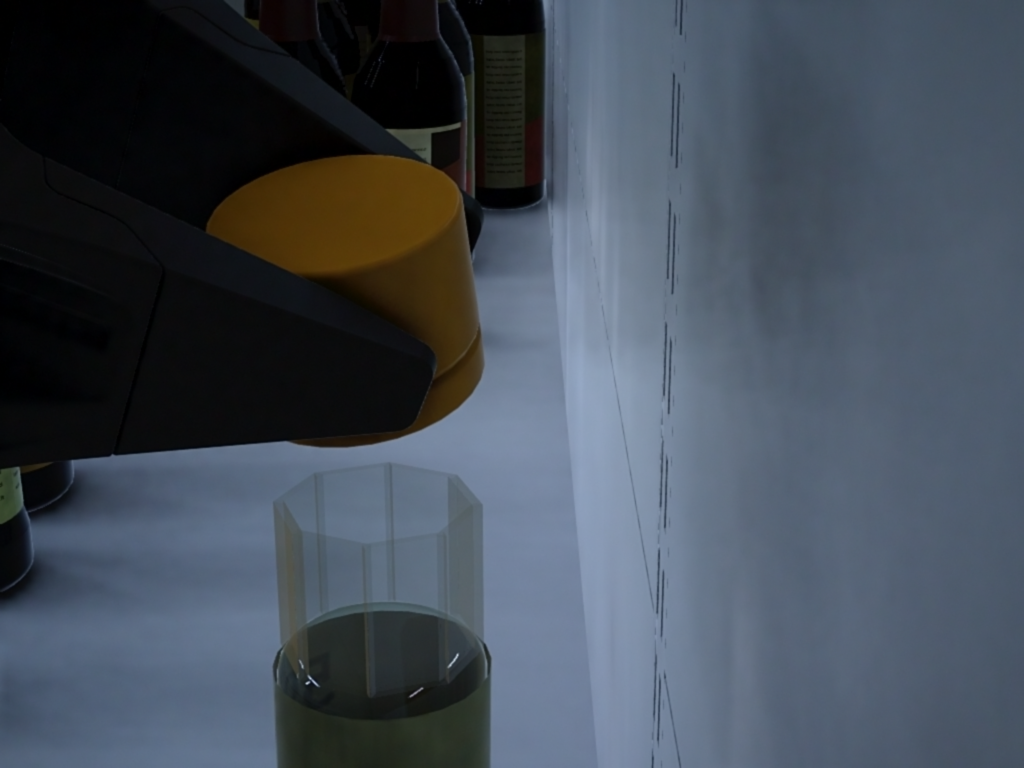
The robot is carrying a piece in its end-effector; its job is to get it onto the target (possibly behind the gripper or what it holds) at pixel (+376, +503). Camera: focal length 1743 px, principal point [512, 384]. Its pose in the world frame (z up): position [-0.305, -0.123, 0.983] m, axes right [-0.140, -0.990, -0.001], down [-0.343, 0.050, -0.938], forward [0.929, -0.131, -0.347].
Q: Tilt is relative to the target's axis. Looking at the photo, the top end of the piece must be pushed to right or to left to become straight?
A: right
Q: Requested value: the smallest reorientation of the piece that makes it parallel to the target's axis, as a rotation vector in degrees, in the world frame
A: [8, 12, 0]
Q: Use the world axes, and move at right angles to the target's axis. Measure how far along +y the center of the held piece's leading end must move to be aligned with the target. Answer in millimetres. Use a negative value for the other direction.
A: -1.4
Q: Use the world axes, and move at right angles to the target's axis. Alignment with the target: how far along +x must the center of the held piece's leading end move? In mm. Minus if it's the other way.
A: -2.7
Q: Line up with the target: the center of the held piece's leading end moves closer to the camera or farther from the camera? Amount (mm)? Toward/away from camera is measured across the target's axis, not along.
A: 2.6 mm closer
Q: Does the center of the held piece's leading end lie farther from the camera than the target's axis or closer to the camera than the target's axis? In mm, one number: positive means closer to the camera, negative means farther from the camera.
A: -2.6
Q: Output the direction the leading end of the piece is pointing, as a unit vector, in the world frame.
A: [0.20, -0.13, -0.97]
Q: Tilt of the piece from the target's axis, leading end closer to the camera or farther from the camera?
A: Farther
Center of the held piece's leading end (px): [361, 377]
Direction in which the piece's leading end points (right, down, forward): [0.10, 0.84, 0.54]
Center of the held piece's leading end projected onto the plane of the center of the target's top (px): [365, 495]
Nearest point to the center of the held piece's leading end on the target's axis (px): [372, 384]
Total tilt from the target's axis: 14 degrees
